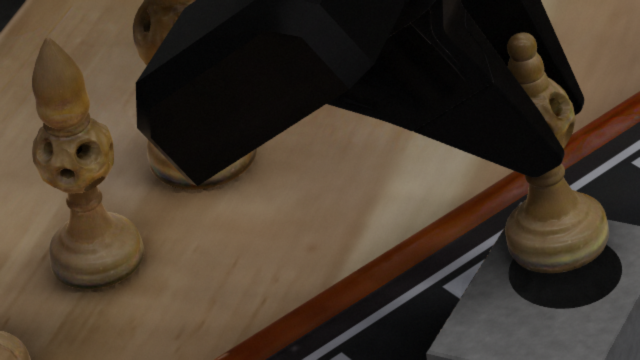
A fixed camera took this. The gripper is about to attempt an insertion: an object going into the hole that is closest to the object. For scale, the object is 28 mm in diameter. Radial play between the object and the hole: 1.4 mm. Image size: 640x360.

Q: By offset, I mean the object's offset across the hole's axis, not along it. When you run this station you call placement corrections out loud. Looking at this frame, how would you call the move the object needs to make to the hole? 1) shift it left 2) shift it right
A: 2
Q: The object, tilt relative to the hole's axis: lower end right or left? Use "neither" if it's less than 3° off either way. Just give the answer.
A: right
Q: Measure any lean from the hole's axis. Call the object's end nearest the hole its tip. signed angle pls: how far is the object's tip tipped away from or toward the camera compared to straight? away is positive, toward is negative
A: -5°
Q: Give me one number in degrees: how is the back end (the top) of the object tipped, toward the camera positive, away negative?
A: -5°
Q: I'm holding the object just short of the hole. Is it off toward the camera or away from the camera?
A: It's off away from the camera.
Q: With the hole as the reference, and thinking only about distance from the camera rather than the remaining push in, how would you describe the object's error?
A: Further from the camera than the target
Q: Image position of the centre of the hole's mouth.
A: (565, 271)
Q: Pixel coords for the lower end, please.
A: (559, 245)
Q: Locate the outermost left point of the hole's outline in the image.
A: (508, 275)
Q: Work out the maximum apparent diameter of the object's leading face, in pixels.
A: 100
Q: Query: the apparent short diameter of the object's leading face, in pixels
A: 56
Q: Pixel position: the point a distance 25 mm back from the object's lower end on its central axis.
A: (544, 170)
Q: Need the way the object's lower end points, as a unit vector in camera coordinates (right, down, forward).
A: [0.22, 0.82, 0.52]
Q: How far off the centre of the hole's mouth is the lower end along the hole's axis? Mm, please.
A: 2.6 mm
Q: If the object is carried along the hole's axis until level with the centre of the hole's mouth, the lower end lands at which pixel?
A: (560, 252)
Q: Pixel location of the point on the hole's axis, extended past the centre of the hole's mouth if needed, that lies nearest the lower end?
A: (564, 263)
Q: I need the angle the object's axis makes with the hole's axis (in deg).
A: 8
